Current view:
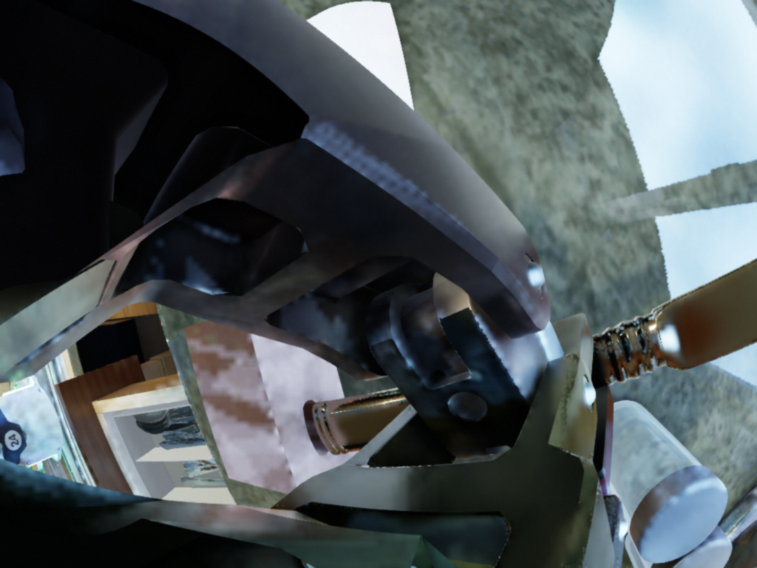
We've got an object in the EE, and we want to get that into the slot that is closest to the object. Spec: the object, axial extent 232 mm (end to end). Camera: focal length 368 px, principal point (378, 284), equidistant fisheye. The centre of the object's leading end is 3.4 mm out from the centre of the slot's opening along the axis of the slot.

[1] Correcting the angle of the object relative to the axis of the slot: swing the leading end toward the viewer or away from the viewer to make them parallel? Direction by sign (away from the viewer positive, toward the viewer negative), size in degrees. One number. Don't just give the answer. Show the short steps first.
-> If it were straight, the object would be seen about 46° from end-on
It's seen about 44° from end-on
Its tail end leans 46 - 44 = 2° toward the viewer, so its leading end points away from the viewer
=> -2

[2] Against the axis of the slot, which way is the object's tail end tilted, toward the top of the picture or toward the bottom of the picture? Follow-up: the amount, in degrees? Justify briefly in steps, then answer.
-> Leading end at (323, 429)
50 mm back along its center line: (442, 406)
If it were straight, that would be at (449, 427)
The difference has a component of 21.6 px toward the top of the picture
At about 3.38 px/mm, that's 21.6 / 3.38 = 6.4 mm
Its tail end leans asin(6.4 / 50) = 7° that way, so its leading end points toward the bottom of the picture
=> Up, 7°
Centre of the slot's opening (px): (316, 428)
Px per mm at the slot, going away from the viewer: 1.9
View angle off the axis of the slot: 45°
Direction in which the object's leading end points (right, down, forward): [-0.78, 0.36, 0.52]
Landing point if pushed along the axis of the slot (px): (316, 429)
